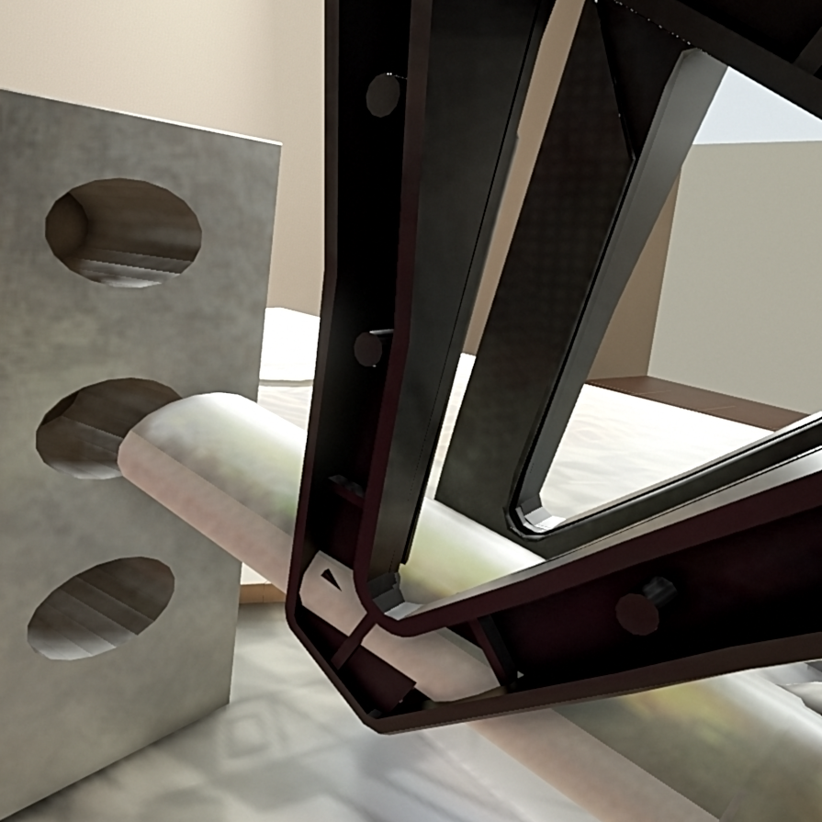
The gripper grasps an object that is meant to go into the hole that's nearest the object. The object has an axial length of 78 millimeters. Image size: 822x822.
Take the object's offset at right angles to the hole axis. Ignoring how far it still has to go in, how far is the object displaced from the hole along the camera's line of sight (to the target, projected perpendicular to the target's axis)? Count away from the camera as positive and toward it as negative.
-1 mm

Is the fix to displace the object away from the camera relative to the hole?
Yes

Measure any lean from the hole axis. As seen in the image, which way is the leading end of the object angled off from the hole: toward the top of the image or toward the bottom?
top

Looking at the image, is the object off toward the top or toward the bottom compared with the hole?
It's off toward the top of the image.

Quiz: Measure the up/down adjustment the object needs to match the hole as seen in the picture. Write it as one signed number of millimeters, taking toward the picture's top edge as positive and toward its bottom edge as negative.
-2 mm
